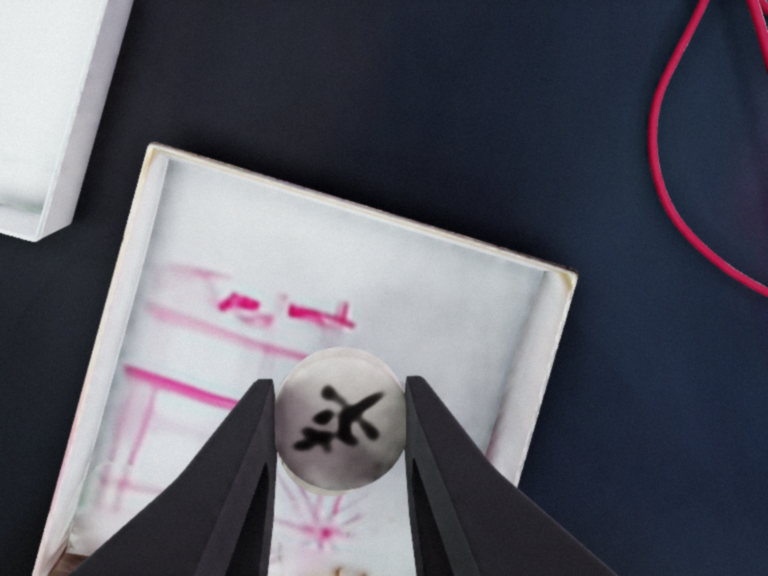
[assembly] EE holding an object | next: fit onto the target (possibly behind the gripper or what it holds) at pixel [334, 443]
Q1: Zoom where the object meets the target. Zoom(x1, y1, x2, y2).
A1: zoom(90, 186, 480, 576)
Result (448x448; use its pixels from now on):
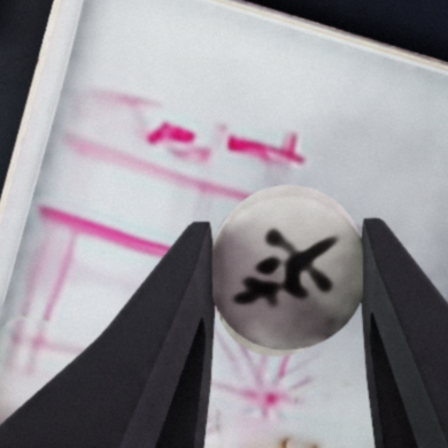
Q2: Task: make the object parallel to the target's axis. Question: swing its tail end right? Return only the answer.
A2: yes
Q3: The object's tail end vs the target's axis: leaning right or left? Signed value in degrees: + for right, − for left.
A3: -6
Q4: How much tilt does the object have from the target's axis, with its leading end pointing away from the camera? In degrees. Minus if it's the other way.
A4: 2
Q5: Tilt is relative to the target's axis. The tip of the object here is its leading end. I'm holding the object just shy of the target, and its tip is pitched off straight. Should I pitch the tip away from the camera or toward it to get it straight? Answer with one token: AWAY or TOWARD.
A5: TOWARD
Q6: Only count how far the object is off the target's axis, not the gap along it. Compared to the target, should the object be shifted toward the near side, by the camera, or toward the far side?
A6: Toward the far side, 12 mm.
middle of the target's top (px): [281, 295]
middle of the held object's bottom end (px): [288, 256]
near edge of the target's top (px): [261, 235]
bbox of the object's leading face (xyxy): [214, 183, 361, 327]
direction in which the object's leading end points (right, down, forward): [-0.07, -0.07, 1.00]
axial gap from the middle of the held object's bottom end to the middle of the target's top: 15 mm
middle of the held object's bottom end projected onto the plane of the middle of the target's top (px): [280, 235]
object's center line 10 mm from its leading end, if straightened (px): [295, 273]
